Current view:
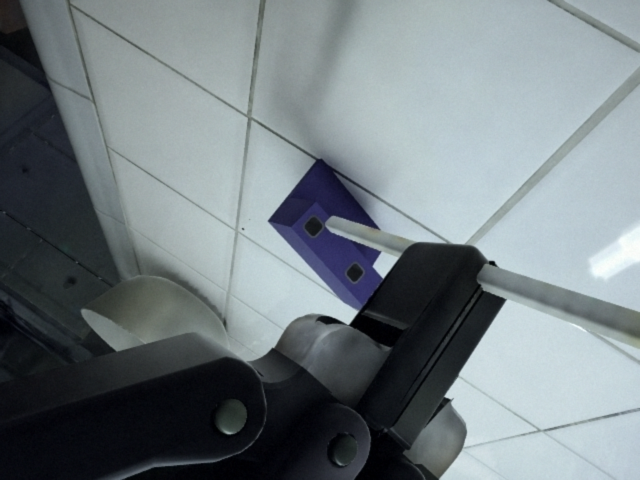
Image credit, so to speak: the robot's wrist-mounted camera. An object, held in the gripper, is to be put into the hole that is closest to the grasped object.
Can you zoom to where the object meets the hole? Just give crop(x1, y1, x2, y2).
crop(280, 170, 380, 270)
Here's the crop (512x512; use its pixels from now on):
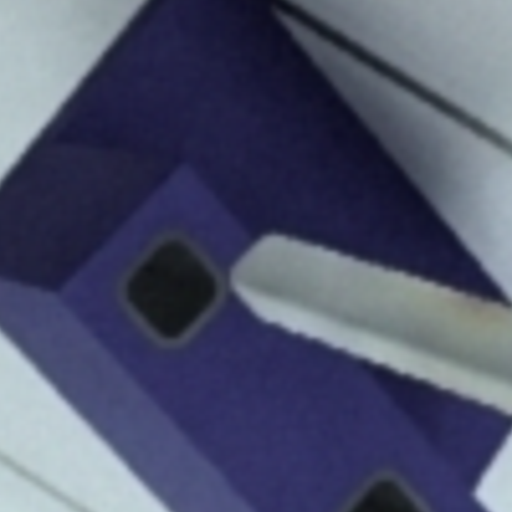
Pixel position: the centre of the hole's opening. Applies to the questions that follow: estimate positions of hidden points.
[172, 289]
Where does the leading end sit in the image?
[271, 277]
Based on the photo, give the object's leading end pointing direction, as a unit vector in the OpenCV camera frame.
[-0.30, -0.14, 0.94]
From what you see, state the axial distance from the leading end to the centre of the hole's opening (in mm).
16.2
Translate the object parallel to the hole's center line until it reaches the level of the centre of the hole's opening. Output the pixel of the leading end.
[175, 257]
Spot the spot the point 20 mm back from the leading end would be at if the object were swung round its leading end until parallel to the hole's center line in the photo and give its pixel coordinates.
[414, 305]
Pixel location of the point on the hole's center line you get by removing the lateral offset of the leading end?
[268, 311]
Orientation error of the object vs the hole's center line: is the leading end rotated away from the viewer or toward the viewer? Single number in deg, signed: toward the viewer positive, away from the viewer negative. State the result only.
-6.3
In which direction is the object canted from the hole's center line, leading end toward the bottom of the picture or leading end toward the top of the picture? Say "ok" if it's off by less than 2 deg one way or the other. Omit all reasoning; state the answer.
Up
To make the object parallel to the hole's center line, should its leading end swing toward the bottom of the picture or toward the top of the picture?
Down
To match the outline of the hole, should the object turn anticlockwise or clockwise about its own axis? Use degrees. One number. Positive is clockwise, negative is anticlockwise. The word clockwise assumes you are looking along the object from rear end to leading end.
0.2
